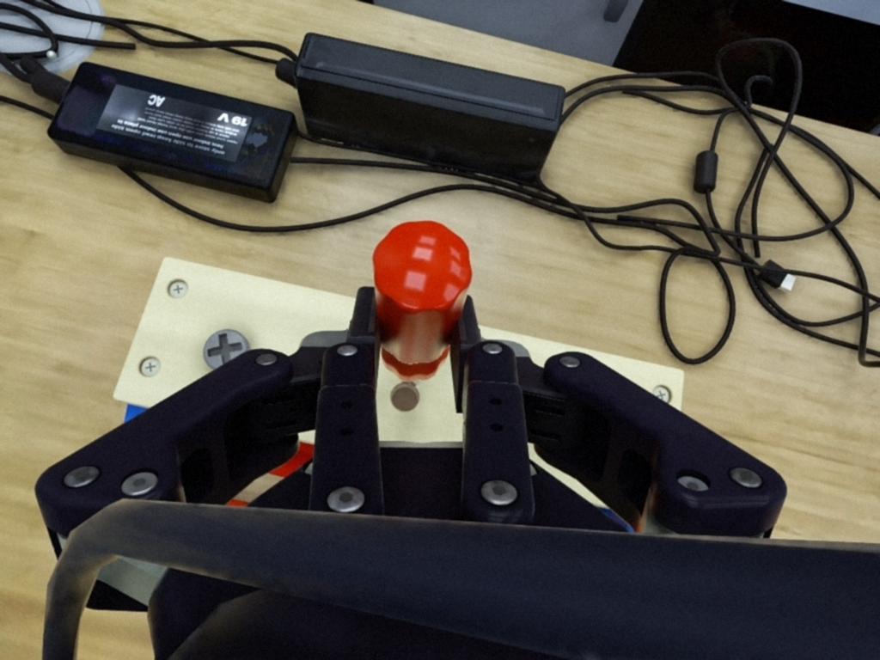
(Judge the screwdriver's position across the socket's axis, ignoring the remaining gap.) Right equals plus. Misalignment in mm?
2.5 mm
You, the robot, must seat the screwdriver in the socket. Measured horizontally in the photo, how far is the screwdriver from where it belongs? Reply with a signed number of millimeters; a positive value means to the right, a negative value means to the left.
+2.5 mm
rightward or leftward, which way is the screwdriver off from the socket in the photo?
rightward
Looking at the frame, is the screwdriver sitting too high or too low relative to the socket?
Too high
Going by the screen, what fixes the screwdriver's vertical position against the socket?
Bring it lower
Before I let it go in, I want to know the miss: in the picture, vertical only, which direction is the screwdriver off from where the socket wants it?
Up
